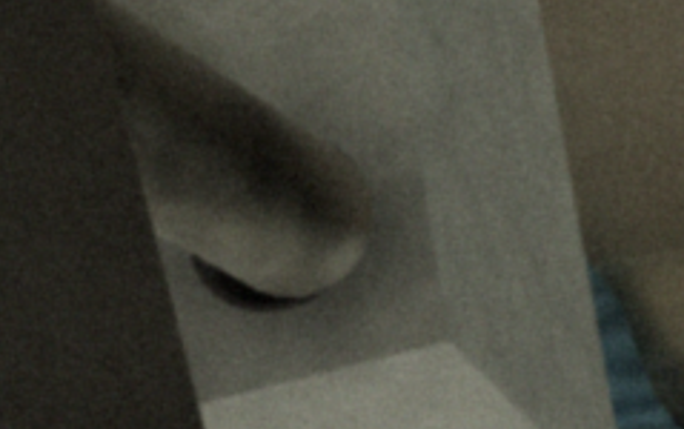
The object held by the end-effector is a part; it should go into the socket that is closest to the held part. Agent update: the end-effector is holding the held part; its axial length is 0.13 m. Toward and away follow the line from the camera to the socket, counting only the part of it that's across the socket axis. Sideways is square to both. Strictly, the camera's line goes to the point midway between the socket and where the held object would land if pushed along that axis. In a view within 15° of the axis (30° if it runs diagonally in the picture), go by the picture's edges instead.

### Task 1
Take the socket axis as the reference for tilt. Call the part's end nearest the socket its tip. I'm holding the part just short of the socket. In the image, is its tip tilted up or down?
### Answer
Up
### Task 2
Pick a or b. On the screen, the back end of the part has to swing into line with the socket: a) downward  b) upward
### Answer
b
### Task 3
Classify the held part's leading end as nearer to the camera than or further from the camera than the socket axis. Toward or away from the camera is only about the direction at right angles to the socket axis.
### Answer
nearer
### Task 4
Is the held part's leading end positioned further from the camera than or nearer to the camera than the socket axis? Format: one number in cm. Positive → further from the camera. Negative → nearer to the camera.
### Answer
-0.51
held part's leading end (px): (309, 227)
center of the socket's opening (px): (278, 222)
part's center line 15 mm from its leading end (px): (193, 158)
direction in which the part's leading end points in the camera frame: [0.56, 0.36, 0.75]
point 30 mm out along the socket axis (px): (70, 24)
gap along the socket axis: 0.49 cm
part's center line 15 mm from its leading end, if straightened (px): (210, 130)
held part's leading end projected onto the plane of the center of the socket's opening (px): (340, 256)
